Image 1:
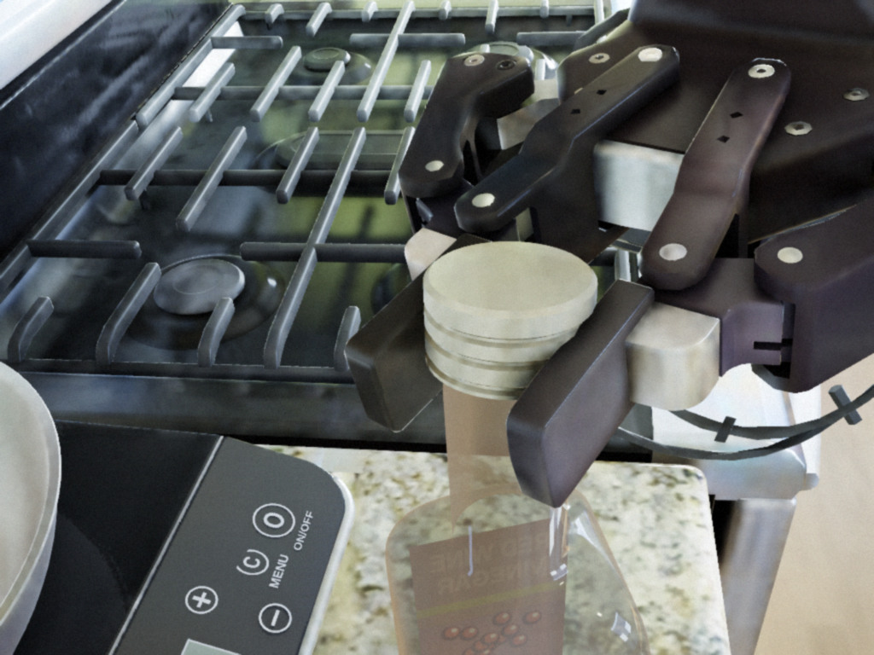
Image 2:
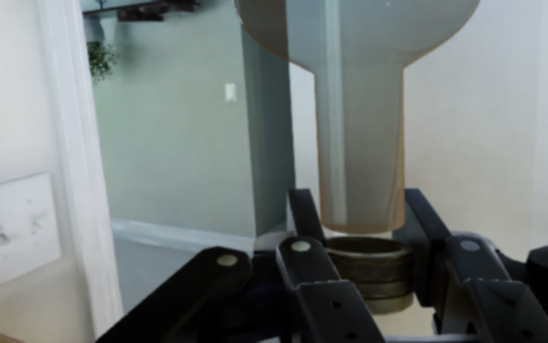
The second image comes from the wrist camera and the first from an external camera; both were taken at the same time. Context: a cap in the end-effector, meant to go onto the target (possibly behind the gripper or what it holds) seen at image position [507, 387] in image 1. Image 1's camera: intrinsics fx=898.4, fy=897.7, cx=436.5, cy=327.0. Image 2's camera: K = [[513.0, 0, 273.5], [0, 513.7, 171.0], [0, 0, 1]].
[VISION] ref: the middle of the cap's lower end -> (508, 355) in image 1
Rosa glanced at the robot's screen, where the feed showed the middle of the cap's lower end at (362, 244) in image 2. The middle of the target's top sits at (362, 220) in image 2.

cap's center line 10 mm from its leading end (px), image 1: (509, 307)
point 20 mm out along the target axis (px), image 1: (506, 303)
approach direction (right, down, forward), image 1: [0.06, 0.79, 0.61]
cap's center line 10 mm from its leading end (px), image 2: (361, 277)
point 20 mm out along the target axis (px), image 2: (363, 282)
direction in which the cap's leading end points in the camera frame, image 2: [0.01, -1.00, -0.07]
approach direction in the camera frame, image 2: [-0.06, -0.98, -0.21]
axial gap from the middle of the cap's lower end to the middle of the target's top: 0.0073 m
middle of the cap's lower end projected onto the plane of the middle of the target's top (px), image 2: (361, 221)
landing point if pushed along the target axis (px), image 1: (508, 385)
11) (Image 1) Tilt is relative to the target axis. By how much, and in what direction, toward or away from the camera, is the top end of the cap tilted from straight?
9° away from the camera
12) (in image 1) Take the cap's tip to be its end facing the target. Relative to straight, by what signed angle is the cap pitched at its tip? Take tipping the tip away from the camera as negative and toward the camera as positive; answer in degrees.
+9°
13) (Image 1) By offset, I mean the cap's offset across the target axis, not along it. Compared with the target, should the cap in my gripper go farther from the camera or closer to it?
It should go closer to the camera.
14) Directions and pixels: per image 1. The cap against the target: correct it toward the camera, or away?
toward the camera
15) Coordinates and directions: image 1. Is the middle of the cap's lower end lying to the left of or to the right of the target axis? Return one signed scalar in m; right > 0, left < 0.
+0.0002
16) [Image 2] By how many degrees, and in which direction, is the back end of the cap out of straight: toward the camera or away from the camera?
9°, toward the camera
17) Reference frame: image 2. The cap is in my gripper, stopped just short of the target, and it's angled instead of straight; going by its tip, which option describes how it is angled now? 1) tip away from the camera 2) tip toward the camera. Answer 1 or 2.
1
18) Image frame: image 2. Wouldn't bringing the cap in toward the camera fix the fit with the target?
No
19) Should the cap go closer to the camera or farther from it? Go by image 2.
Farther
